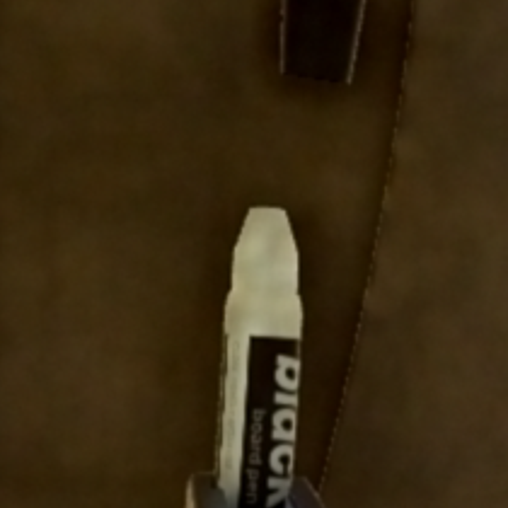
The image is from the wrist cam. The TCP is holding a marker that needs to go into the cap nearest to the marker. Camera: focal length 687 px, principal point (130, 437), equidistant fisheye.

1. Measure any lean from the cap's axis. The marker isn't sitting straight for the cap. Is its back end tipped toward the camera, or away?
Toward

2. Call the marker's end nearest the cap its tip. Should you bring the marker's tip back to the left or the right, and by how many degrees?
The right, 5.6°

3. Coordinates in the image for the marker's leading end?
(267, 210)

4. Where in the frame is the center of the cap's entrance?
(315, 77)

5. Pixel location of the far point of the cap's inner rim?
(314, 77)

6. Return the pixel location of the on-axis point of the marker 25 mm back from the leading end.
(263, 320)

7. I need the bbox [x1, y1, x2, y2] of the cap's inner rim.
[282, 72, 348, 82]

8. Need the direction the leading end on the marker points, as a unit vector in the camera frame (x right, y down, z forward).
[0.04, -0.99, -0.15]

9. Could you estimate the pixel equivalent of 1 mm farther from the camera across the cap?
0.2

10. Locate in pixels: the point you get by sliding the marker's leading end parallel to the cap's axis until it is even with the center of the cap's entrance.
(282, 72)

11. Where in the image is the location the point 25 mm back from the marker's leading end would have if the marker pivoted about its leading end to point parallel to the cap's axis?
(253, 313)
